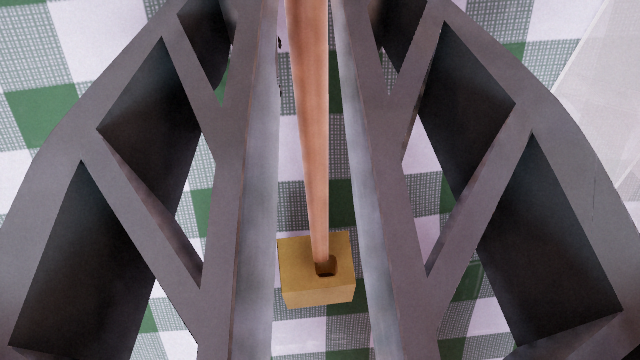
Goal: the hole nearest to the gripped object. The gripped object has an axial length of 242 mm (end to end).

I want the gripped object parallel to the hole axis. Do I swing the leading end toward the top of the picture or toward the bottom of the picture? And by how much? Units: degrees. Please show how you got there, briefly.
Leading end at (320, 255)
50 mm back along its center line: (318, 214)
If it were straight, that would be at (318, 214)
The difference has a component of 0.1 px toward the top of the picture
At about 3.12 px/mm, that's 0.1 / 3.12 = 0.0 mm
Its back end leans asin(0.0 / 50) = 0° that way
Answer: 0 degrees
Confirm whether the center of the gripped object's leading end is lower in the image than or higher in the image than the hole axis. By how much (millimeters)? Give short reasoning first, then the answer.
Leading end at (320, 255), hole at (326, 265)
Gap along the axis ≈ 2.9 mm
Pushed straight in, it lands at (320, 257)
Its miss has a component of 8.7 px toward the top of the picture
Scale that way ≈ 2.51 px/mm
Offset = 8.7 / 2.51 = 3.5 mm
Answer: Higher, 3.5 mm
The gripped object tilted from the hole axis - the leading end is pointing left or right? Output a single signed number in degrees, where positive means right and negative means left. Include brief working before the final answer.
Leading end at (320, 255)
50 mm back along its center line: (318, 214)
If it were straight, that would be at (318, 214)
The difference has a component of 0.9 px left
At about 3.28 px/mm, that's 0.9 / 3.28 = 0.3 mm
Its back end leans asin(0.3 / 50) = 0° that way
Answer: 0
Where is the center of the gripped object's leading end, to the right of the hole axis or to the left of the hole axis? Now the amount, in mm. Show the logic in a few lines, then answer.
Leading end at (320, 255), hole at (326, 265)
Gap along the axis ≈ 2.9 mm
Pushed straight in, it lands at (320, 257)
Its miss has a component of 5.6 px left
Scale that way ≈ 2.55 px/mm
Offset = 5.6 / 2.55 = 2.2 mm
Answer: Left, 2.2 mm
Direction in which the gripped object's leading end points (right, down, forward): [0.02, 0.37, 0.93]
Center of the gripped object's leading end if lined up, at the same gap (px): (326, 264)
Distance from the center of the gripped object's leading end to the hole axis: 4.1 mm
